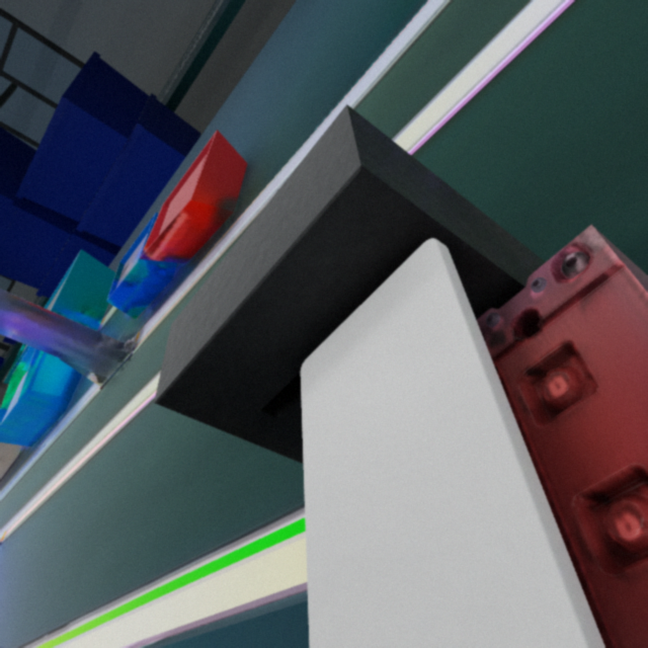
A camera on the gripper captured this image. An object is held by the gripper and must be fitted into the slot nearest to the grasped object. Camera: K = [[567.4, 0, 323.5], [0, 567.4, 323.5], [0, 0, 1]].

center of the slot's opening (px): (322, 365)
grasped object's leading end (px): (367, 308)
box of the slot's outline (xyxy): [262, 302, 389, 417]
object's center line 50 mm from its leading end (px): (394, 461)
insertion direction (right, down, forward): [-0.06, -0.66, 0.75]
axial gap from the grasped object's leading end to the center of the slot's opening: 7.9 mm
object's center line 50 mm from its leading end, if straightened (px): (394, 462)
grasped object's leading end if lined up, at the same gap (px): (324, 384)
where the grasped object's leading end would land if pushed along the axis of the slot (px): (364, 290)
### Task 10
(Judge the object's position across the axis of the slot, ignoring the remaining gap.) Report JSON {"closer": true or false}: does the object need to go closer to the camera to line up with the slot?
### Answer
{"closer": false}
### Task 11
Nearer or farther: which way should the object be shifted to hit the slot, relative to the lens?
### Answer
Farther
